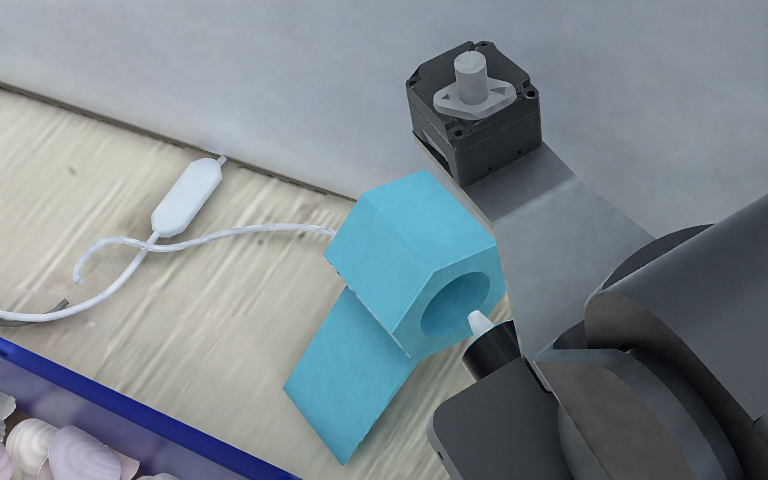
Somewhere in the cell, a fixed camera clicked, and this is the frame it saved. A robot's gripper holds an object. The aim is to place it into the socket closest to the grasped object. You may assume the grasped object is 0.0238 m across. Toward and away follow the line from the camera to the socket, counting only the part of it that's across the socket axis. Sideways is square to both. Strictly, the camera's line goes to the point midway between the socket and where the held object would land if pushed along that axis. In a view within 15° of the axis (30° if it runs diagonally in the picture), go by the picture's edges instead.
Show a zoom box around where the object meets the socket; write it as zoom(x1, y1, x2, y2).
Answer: zoom(370, 230, 510, 370)
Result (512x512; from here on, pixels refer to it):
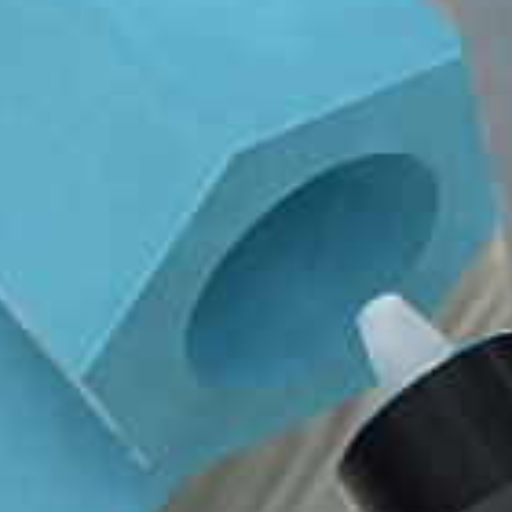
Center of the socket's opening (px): (312, 273)
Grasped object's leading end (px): (377, 308)
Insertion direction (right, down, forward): [-0.57, -0.62, 0.54]
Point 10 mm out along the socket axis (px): (379, 346)
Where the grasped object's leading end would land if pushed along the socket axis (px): (321, 248)
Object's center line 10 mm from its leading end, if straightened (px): (445, 382)

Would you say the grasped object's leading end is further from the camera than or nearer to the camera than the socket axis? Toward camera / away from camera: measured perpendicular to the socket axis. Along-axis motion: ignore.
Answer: Nearer

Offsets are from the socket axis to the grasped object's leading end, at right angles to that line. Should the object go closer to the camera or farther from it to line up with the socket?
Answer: Farther

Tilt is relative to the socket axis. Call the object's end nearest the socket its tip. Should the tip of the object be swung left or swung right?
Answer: It should be swung left.

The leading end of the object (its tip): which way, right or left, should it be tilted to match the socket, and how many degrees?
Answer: Left, 7°

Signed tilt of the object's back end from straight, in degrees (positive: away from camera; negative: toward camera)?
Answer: +6°

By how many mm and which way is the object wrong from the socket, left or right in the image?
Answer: 2.1 mm right

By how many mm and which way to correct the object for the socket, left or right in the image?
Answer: 2.1 mm left
